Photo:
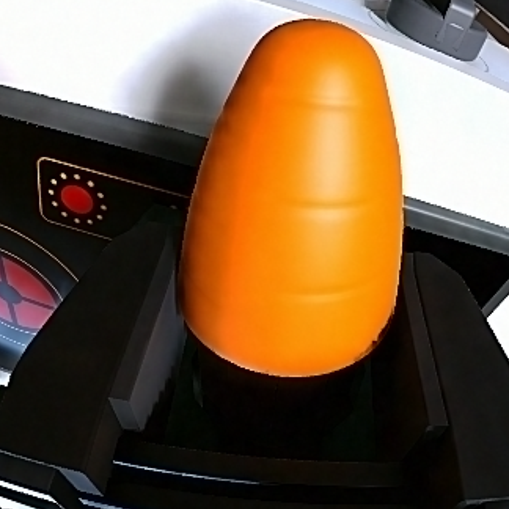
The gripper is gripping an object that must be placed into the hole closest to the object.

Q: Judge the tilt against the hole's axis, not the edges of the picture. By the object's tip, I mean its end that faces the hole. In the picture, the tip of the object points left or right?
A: left
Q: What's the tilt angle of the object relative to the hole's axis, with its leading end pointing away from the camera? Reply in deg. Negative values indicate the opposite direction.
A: -7
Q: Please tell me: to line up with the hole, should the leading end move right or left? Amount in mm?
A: 0 mm
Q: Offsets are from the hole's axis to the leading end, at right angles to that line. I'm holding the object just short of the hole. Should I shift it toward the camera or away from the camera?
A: I should shift it away from the camera.
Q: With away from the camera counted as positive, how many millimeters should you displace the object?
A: 2 mm
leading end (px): [276, 367]
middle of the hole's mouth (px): [278, 366]
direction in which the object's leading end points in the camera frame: [-0.10, 0.84, 0.53]
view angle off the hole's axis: 31°
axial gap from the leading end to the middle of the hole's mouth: 4 mm
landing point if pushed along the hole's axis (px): [275, 376]
